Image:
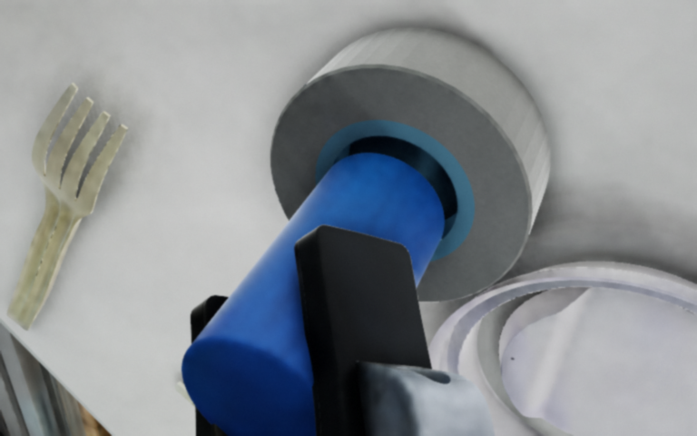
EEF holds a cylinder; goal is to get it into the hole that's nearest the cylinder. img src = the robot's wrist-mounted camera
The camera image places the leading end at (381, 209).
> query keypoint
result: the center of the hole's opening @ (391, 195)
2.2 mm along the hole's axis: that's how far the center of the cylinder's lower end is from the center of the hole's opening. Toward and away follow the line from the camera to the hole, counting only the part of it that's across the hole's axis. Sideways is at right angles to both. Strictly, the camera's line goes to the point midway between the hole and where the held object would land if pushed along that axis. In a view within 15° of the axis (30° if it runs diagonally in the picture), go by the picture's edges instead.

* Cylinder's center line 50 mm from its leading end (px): (280, 364)
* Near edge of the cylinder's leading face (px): (411, 164)
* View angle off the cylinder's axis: 40.7 deg
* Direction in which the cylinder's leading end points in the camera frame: [0.39, -0.55, 0.73]
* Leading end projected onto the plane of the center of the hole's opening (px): (385, 204)
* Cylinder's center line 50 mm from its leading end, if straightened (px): (280, 363)
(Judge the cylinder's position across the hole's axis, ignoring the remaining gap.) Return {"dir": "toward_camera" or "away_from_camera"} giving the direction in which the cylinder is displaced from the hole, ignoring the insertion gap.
{"dir": "away_from_camera"}
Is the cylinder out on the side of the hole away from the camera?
Yes
